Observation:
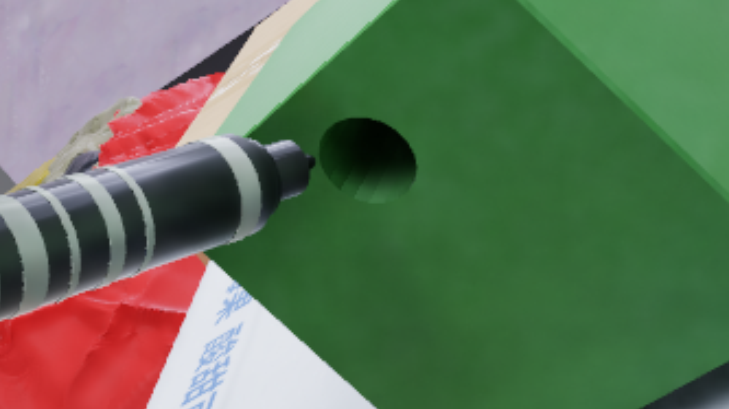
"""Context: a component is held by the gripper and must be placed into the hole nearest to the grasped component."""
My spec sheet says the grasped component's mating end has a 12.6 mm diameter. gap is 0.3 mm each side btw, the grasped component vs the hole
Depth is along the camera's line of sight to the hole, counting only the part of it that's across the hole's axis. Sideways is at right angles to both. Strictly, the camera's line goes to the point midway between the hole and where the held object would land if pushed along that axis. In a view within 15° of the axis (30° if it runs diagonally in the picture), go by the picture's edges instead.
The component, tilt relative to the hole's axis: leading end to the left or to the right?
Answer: right
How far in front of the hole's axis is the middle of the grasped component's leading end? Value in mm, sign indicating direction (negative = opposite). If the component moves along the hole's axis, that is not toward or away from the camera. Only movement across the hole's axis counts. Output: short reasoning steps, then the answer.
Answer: Leading end at x=313, y=160, hole at x=367, y=160
Gap along the axis ≈ 9.3 mm
Pushed straight in, it lands at x=336, y=122
Its miss has a component of 18.6 px toward the viewer
Scale that way ≈ 6.13 px/mm
Offset = 18.6 / 6.13 = 3.0 mm
Final answer: 3.0
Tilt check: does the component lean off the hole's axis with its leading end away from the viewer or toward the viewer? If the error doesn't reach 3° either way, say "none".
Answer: none
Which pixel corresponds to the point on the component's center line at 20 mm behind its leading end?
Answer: x=193, y=197
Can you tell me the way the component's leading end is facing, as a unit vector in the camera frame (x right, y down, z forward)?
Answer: [0.74, -0.21, 0.64]
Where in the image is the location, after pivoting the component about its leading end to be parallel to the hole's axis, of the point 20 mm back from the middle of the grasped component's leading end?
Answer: x=257, y=254
